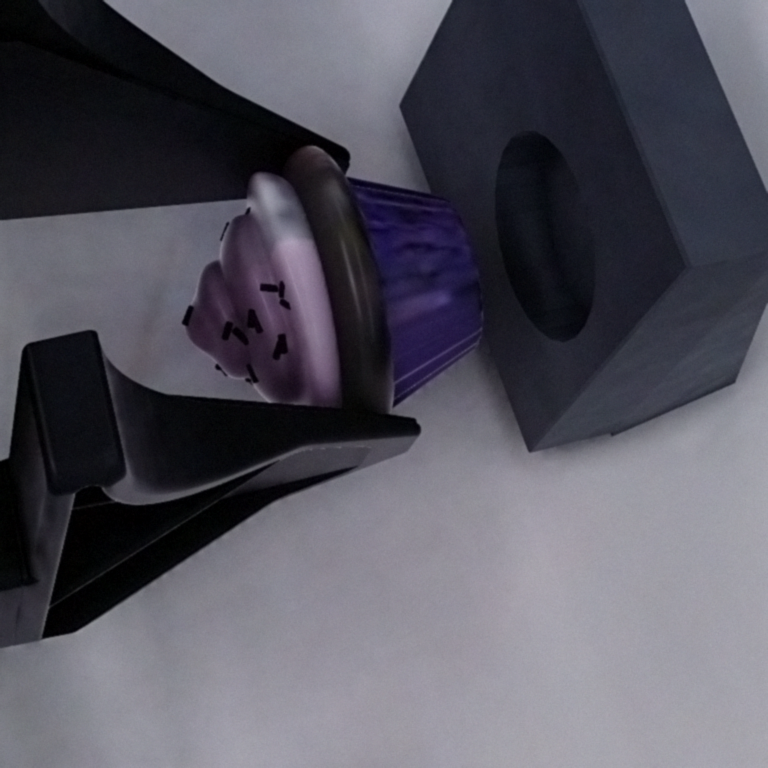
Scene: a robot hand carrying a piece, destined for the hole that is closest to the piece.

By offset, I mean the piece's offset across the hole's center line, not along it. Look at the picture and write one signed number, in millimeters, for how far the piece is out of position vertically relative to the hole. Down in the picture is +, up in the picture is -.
+3.4 mm

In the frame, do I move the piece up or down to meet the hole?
up

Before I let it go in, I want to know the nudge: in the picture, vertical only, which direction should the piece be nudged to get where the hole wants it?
Up

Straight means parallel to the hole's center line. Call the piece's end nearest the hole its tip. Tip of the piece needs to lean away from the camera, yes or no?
Yes

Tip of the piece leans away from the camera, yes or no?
No

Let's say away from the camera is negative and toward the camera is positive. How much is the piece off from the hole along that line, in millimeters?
+3.4 mm

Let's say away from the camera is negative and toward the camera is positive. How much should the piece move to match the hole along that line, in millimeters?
-3.4 mm

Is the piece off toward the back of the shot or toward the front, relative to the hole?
Toward the front
